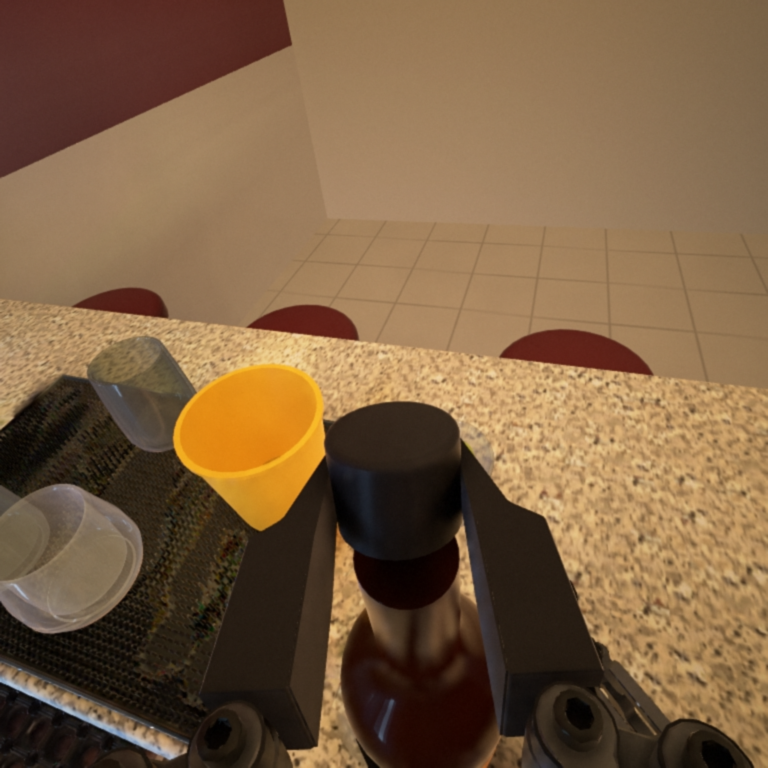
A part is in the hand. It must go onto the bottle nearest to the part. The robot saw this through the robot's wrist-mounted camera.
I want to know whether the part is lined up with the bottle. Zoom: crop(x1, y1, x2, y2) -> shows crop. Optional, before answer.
crop(290, 320, 620, 650)
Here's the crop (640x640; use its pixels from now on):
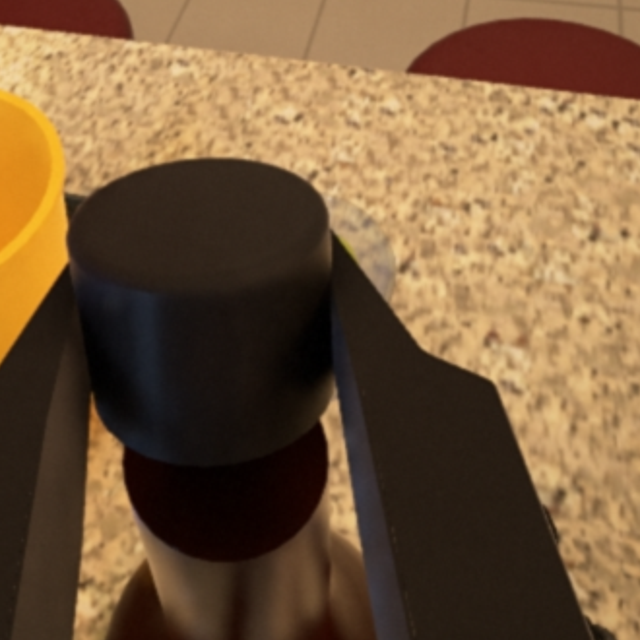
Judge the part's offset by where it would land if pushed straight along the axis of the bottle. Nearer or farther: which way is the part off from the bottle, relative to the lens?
Farther
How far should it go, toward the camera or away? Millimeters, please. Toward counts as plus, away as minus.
+4.1 mm
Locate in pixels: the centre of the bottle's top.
(224, 450)
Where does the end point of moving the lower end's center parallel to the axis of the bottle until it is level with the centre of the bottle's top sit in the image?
(220, 421)
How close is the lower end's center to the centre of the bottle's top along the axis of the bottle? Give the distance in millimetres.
12.6 mm
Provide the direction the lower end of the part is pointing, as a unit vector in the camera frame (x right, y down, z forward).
[0.10, 0.92, 0.39]
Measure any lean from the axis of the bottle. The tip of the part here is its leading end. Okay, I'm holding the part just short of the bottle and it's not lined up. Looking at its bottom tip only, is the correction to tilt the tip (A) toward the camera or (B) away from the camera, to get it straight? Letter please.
B
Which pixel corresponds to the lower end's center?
(212, 375)
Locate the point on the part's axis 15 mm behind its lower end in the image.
(202, 275)
